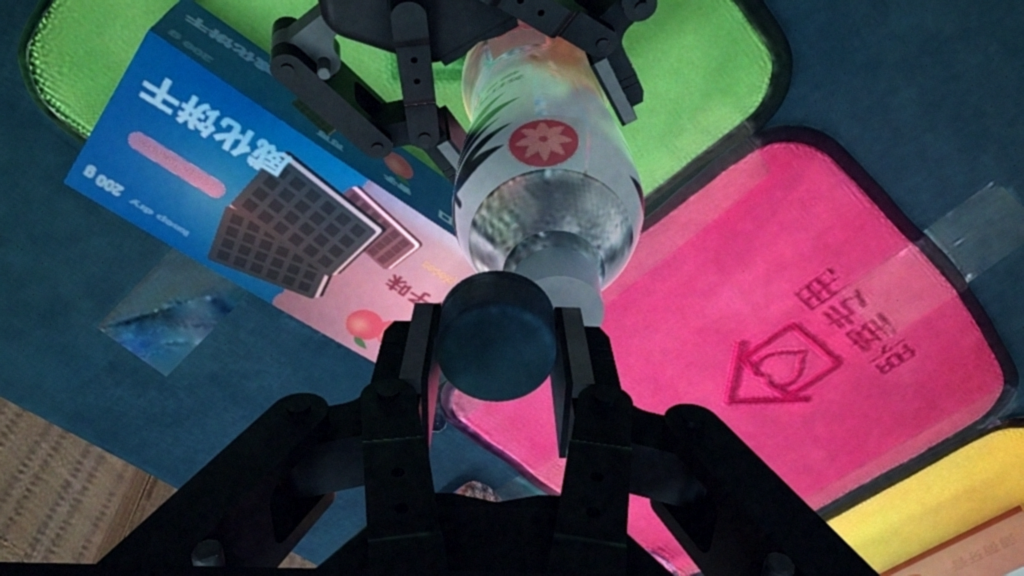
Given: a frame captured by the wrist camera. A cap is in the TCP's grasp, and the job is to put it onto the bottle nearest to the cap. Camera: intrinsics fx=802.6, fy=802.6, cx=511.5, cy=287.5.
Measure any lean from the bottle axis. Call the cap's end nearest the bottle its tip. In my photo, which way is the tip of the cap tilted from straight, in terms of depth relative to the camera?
Away from the camera
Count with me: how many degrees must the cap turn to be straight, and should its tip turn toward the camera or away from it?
5 degrees, toward the camera.
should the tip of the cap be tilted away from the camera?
no
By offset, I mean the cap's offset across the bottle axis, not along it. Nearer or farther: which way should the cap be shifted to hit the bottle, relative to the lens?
Farther
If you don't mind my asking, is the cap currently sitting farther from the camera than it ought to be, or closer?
closer
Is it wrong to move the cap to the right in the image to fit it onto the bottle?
No
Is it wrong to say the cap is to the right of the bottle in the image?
Yes
